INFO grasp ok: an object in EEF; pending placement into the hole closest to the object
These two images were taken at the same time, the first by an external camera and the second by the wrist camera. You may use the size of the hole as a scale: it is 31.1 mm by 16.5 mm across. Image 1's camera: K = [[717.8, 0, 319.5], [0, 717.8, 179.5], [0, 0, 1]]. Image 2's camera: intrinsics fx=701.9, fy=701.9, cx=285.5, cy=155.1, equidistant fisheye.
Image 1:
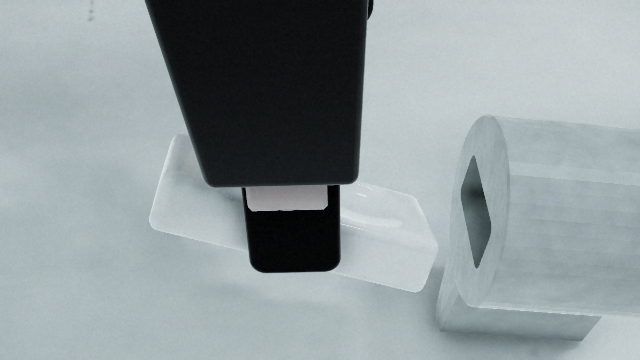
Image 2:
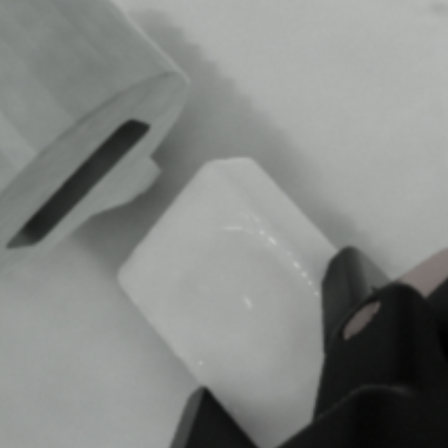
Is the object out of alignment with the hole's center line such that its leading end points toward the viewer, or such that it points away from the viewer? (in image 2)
away
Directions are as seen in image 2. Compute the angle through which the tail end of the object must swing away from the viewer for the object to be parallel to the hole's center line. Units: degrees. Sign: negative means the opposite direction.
12.4
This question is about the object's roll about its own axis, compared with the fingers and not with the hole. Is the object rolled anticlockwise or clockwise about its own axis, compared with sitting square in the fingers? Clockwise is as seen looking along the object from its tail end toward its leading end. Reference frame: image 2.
anticlockwise
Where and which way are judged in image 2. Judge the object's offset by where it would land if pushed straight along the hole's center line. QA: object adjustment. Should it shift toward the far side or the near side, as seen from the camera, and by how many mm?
Near side, 4.6 mm
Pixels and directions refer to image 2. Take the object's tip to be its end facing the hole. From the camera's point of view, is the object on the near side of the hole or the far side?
The far side.
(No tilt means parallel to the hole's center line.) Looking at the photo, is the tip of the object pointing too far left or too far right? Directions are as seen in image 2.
It's pointing too far right.
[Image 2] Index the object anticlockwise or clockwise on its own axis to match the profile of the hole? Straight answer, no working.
clockwise
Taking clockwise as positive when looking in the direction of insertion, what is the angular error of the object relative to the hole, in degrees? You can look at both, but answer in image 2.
-18.5°
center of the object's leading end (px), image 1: x=420, y=243
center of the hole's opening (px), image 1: x=474, y=209
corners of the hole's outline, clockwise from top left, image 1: x=473, y=150, x=493, y=230, x=476, y=273, x=459, y=192
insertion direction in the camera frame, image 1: [0.99, 0.08, 0.07]
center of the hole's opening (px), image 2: x=78, y=186
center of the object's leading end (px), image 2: x=177, y=213
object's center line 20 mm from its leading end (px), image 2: x=251, y=299
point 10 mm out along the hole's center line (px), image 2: x=117, y=229
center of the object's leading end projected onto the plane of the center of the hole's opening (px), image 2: x=122, y=154
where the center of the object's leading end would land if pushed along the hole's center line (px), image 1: x=473, y=248
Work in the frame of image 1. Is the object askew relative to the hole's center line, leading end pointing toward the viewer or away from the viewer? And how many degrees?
away, 8.5 degrees
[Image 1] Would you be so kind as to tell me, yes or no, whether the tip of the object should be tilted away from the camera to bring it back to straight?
No
